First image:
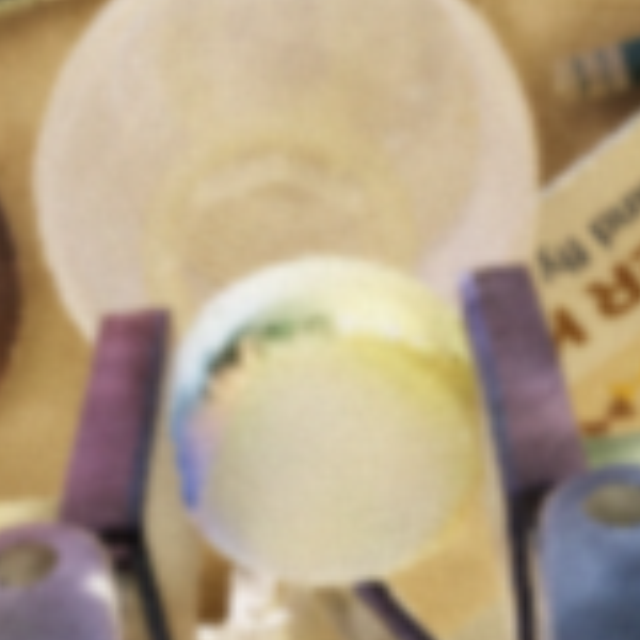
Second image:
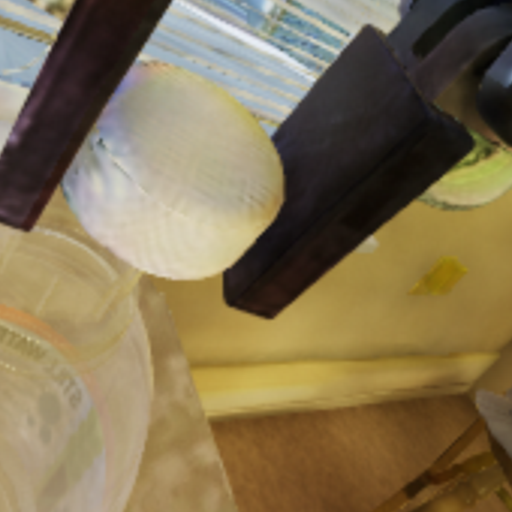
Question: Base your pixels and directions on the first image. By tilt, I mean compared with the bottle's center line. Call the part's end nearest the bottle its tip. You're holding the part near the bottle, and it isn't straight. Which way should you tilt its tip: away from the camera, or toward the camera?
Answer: away

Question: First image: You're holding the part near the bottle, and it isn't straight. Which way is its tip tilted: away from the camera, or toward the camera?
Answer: toward

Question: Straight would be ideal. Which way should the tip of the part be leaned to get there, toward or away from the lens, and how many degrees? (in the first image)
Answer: Away from the lens, 12°

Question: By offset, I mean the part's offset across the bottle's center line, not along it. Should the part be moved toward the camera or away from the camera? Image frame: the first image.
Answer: toward the camera

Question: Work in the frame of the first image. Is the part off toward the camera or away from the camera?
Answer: away from the camera

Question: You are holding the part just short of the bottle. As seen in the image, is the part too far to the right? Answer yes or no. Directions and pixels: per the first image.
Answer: Yes

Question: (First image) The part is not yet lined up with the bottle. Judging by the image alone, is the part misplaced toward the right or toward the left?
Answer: Toward the right

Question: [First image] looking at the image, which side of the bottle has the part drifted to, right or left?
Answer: right

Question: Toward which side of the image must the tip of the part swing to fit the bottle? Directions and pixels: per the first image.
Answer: Right

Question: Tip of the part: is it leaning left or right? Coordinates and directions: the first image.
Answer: Left.

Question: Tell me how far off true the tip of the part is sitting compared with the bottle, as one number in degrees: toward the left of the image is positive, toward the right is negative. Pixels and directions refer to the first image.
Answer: 2°
